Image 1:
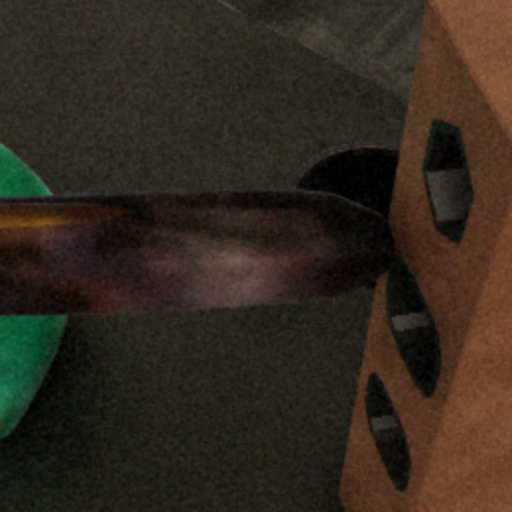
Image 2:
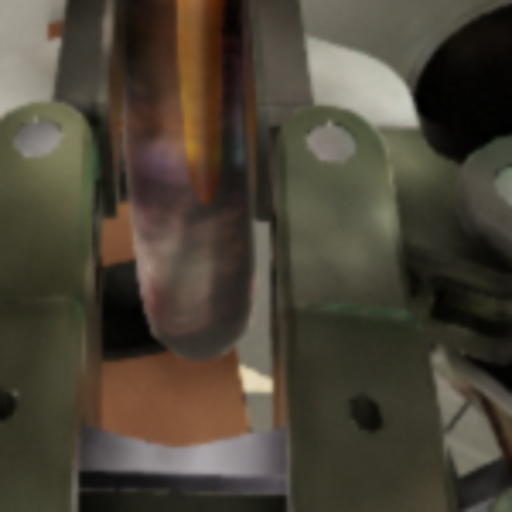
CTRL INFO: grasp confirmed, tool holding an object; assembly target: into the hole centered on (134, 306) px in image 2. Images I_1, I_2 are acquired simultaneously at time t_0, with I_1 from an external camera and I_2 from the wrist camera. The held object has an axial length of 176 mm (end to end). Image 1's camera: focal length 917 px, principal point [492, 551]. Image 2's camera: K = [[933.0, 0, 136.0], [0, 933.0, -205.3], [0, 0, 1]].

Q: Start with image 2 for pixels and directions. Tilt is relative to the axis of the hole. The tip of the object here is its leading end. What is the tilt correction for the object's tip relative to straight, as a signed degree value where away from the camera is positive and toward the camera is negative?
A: -2.2°
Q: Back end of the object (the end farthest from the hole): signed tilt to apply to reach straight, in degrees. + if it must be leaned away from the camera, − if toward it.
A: 2.2°
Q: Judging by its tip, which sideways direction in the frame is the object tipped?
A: Left
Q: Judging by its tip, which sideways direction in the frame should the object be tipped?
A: Right
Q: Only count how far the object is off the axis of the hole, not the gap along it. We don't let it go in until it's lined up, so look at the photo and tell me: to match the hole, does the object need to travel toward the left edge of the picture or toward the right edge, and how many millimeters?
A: Toward the left edge, 11.5 mm
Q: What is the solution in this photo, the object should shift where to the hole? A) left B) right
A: A
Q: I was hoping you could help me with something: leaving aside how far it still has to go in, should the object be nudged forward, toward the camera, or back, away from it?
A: back
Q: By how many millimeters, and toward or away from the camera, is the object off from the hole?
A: 12.5 mm toward the camera.
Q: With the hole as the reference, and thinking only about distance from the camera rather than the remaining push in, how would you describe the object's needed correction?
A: Further from the camera
